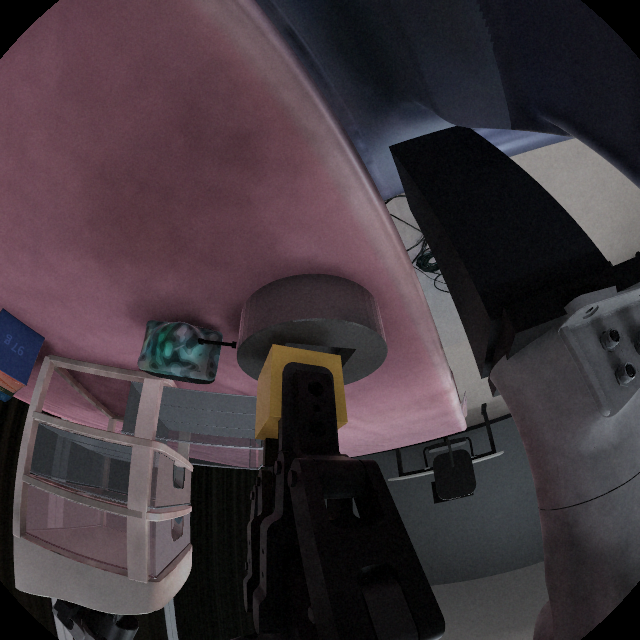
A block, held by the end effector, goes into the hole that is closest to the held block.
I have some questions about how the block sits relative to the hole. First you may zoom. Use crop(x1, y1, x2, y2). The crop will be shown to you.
crop(170, 200, 390, 420)
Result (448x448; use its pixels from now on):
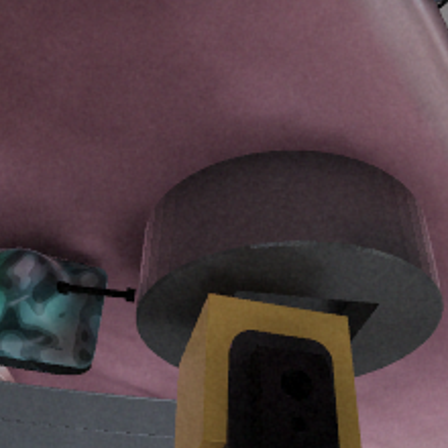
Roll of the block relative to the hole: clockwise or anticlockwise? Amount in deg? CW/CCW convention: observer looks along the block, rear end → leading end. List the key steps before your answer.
Across its leading end, its midline runs from [192, 332] to [319, 351]
Matched to the hole, that would run from [191, 335] to [321, 348]
So it's rolled about 6° clockwise
=> 6 degrees clockwise
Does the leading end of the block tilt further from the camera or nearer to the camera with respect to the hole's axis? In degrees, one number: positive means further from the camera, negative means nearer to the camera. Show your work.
Leading end at [257, 342]
10 mm back along its center line: [258, 379]
If it were straight, that would be at [258, 380]
The difference has a component of 1.2 px nearer to the camera
At about 1.6 px/mm, that's 1.2 / 1.6 = 0.7 mm
Its rear end leans asin(0.7 / 10) = 4° that way, so its leading end points further from the camera
=> 4
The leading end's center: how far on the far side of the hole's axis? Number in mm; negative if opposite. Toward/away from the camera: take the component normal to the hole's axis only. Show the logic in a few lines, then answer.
Leading end at [257, 342], hole at [290, 332]
Gap along the axis ≈ 11.2 mm
Pushed straight in, it lands at [256, 302]
Its miss has a component of 31.6 px nearer to the camera
Scale that way ≈ 1.77 px/mm
Offset = 31.6 / 1.77 = 17.9 mm
=> -17.9
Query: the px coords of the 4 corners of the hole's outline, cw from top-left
[236, 290], [380, 303], [332, 364], [213, 356]
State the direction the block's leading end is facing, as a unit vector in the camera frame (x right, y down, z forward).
[-0.05, -0.77, 0.64]
